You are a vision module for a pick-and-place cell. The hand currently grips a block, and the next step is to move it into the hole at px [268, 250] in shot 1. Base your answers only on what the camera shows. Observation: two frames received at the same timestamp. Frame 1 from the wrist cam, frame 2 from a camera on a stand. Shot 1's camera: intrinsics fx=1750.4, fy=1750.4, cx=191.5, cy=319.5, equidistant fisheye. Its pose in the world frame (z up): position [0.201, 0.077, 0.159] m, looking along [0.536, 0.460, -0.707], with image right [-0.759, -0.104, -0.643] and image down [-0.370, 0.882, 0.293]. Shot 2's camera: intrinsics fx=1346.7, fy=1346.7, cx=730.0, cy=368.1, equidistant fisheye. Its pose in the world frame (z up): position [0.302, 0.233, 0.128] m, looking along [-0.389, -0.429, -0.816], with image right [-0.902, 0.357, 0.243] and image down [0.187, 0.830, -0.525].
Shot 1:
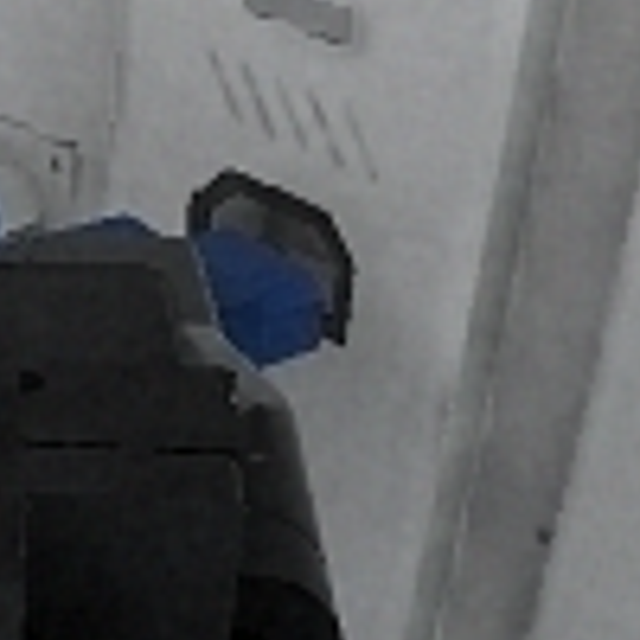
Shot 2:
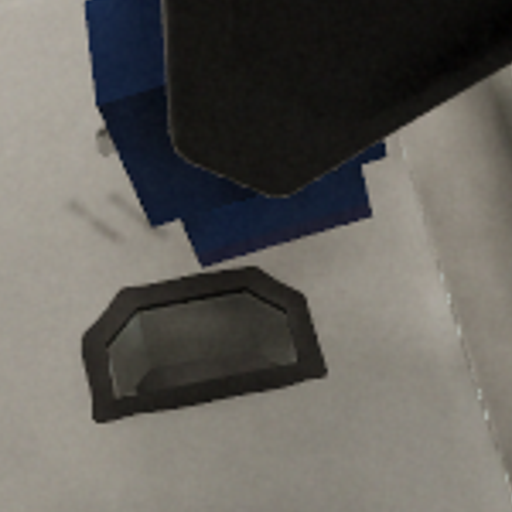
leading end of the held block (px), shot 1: (266, 283)
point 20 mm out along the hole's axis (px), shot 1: (148, 302)
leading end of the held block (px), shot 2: (278, 209)
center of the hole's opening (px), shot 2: (198, 337)
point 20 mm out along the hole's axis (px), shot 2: (180, 210)
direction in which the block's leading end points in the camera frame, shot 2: [-0.09, 0.48, 0.87]
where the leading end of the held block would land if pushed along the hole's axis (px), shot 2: (282, 289)
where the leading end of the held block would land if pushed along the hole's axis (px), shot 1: (341, 249)
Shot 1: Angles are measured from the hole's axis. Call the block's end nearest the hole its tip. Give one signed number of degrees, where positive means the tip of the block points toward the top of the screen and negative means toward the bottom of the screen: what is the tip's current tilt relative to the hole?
-6
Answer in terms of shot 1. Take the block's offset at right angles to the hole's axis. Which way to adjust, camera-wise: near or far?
Far.
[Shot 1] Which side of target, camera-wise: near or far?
Near.
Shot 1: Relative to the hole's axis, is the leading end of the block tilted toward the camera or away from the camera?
toward
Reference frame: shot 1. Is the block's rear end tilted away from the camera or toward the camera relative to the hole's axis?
away
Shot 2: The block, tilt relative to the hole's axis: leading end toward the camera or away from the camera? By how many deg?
away, 2°
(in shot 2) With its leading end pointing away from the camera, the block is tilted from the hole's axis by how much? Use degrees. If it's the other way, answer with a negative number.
2
